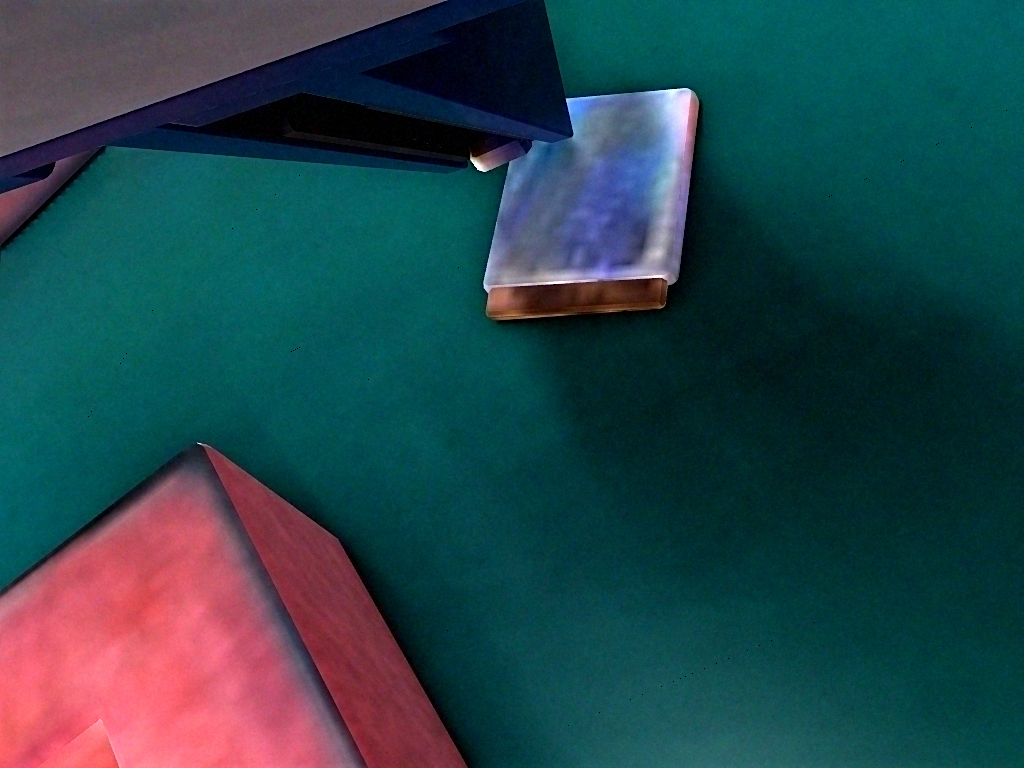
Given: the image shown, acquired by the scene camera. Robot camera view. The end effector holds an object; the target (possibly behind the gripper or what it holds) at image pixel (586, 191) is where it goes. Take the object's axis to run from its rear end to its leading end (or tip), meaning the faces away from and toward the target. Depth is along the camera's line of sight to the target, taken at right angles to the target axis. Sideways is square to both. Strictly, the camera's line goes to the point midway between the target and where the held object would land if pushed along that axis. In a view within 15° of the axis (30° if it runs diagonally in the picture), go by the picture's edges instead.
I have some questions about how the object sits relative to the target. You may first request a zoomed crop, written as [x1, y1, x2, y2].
[320, 0, 820, 500]
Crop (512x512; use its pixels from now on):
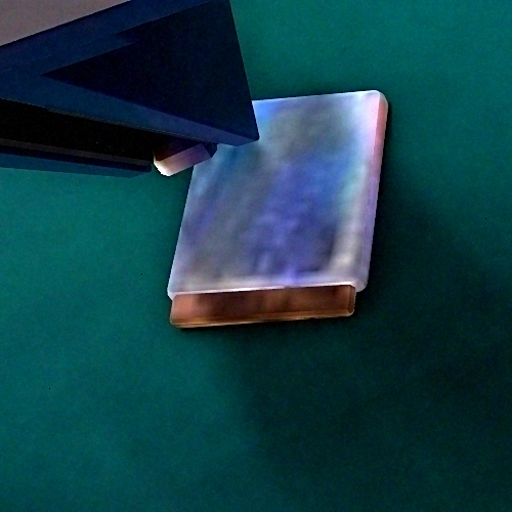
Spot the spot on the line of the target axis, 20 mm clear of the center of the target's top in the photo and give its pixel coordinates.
[219, 110]
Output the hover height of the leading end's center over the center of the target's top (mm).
13.2 mm
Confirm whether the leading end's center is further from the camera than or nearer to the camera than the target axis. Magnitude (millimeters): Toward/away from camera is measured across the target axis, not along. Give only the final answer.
further, 7.3 mm
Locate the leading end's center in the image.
[184, 131]
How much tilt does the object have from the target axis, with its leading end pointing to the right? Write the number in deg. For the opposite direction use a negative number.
1
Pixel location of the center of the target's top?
[272, 196]
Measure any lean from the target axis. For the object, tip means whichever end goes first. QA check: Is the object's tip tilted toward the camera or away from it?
The tip is tilted 3° toward the camera.
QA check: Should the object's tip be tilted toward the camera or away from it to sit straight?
The tip should be tilted 3° away from the camera.
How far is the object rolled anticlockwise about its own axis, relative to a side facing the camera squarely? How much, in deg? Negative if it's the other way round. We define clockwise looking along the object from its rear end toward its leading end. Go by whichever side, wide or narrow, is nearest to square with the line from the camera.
-19
